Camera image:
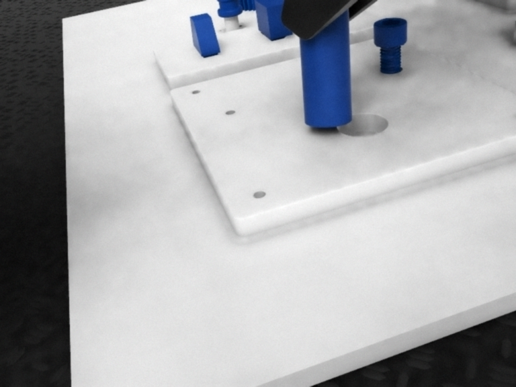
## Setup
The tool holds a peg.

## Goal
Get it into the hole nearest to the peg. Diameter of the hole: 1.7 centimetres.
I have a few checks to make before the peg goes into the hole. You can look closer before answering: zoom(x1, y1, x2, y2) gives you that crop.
zoom(190, 0, 410, 220)
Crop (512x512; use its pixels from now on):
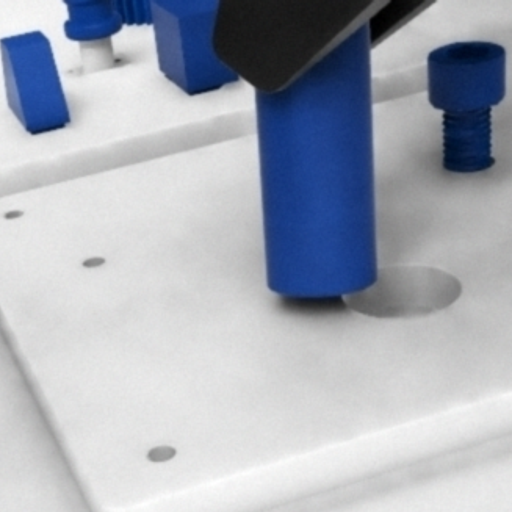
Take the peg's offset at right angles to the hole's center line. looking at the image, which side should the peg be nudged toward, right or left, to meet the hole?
right
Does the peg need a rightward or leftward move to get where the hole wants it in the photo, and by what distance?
Rightward, 11.4 mm
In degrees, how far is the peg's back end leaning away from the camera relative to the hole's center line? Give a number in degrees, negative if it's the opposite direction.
13
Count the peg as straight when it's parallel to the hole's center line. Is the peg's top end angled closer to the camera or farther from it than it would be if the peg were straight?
It's angled farther from the camera.
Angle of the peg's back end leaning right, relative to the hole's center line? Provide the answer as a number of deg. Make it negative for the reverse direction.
1
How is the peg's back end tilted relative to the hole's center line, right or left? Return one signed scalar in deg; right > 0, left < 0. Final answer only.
1
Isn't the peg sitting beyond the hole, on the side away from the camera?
No
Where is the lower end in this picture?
(322, 284)
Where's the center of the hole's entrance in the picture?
(401, 289)
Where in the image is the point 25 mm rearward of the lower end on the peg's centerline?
(313, 108)
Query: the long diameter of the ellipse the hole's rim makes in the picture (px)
119 px
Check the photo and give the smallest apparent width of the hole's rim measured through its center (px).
53 px
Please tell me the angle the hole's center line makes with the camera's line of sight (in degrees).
63 deg
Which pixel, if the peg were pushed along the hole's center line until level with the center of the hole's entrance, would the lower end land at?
(323, 305)
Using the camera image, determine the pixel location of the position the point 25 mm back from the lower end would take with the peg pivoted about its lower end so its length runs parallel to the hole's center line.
(309, 117)
